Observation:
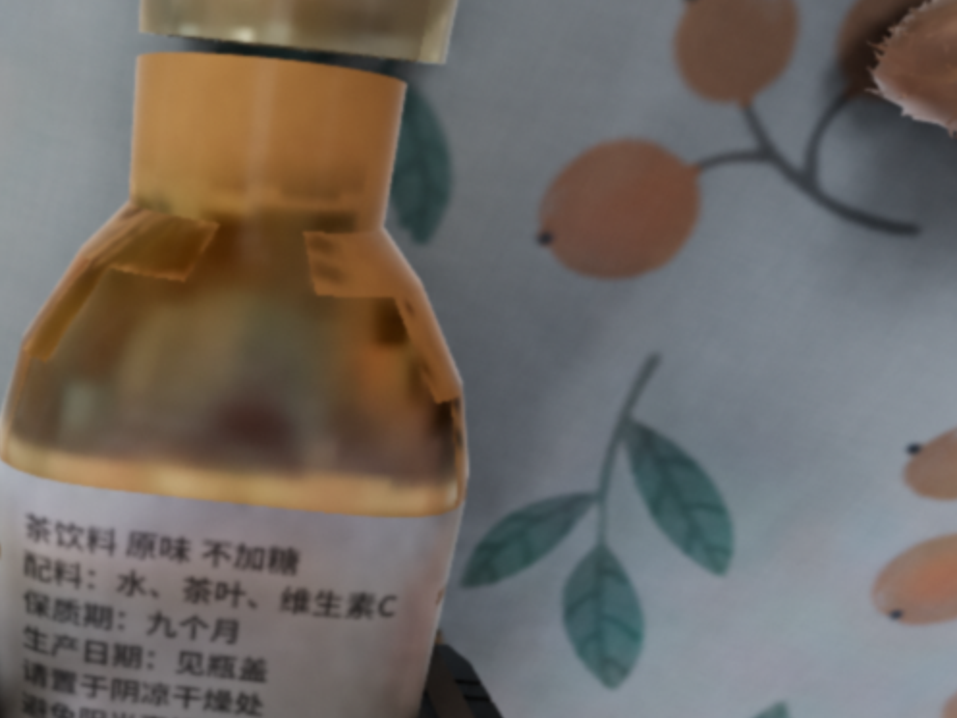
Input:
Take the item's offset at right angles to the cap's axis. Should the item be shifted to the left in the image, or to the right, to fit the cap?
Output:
It should be shifted to the right.
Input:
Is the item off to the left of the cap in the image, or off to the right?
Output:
It's off to the left.
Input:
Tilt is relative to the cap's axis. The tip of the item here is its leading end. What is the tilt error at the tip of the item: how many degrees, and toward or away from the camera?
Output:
6° away from the camera
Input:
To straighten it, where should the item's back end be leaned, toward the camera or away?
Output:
It should be leaned away from the camera.
